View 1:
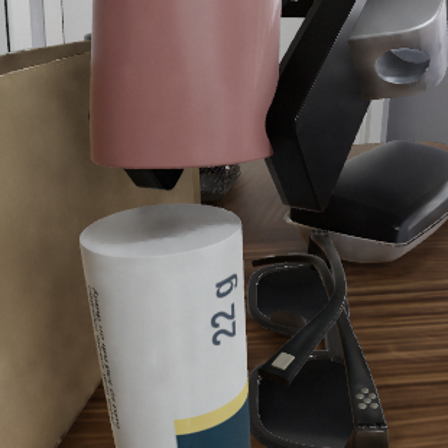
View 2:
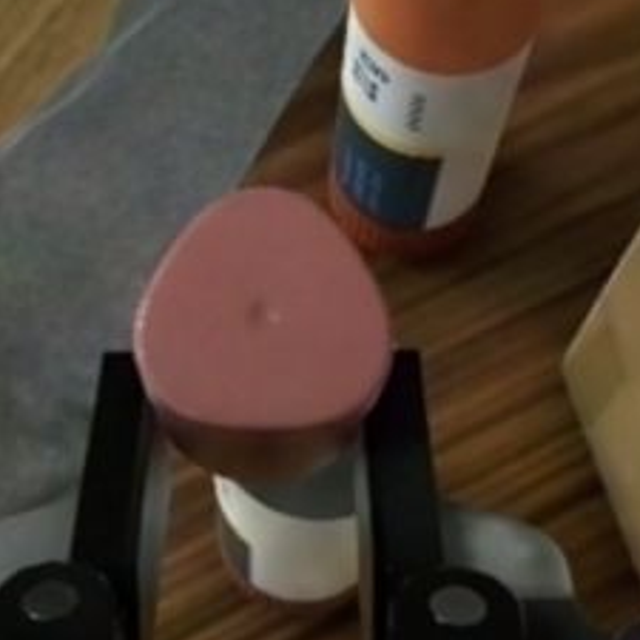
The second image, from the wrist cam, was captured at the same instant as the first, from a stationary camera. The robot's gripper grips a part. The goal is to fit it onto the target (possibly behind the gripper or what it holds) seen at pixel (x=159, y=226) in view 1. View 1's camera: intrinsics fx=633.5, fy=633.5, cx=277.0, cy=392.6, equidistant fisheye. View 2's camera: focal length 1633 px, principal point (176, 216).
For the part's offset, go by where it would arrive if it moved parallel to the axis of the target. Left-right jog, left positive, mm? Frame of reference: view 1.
4.6 mm
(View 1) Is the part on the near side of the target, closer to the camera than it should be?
Yes
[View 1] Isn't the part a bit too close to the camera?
Yes
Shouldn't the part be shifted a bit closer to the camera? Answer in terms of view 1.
No
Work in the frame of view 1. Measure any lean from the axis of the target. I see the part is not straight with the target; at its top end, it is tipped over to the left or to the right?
It is tipped to the right.
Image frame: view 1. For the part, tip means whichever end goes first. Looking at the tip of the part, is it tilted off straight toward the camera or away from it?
Toward
